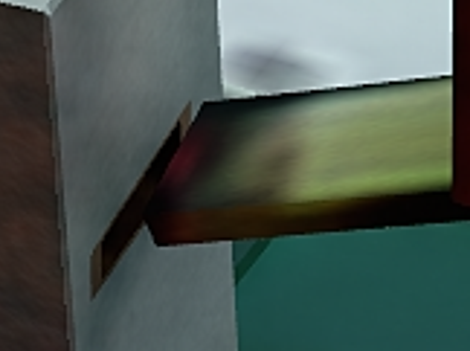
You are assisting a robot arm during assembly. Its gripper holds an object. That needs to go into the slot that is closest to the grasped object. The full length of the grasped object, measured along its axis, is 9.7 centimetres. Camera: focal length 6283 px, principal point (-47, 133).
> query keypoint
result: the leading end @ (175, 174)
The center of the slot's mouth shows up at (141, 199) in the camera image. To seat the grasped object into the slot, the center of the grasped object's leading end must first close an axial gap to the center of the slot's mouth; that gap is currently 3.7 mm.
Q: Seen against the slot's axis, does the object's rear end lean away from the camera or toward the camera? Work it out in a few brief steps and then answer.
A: If it were straight, the object would be seen about 70° from end-on
It's seen about 57° from end-on
Its rear end leans 70 - 57 = 13° toward the camera, so its leading end points away from the camera
=> toward
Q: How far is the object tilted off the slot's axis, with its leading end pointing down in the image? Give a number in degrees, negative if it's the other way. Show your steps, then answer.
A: Leading end at (175, 174)
20 mm back along its center line: (351, 155)
If it were straight, that would be at (366, 218)
The difference has a component of 57.6 px up in the image
At about 10.51 px/mm, that's 57.6 / 10.51 = 5.5 mm
Its rear end leans asin(5.5 / 20) = 16° that way, so its leading end points down in the image
=> +16
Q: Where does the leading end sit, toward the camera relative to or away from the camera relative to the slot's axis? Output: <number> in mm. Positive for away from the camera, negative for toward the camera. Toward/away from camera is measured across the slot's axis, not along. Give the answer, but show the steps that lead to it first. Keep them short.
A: Leading end at (175, 174), slot at (141, 199)
Gap along the axis ≈ 3.7 mm
Pushed straight in, it lands at (140, 166)
Its miss has a component of 8.5 px toward the camera
Scale that way ≈ 3.61 px/mm
Offset = 8.5 / 3.61 = 2.4 mm
=> -2.4
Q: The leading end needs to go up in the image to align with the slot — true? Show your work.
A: Leading end at (175, 174), slot at (141, 199)
Gap along the axis ≈ 3.7 mm
Pushed straight in, it lands at (140, 166)
Its miss has a component of 31.7 px up in the image
Scale that way ≈ 10.31 px/mm
Offset = 31.7 / 10.31 = 3.1 mm
=> no
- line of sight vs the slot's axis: 70°
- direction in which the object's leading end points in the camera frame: [-0.82, 0.09, 0.57]
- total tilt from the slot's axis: 21°
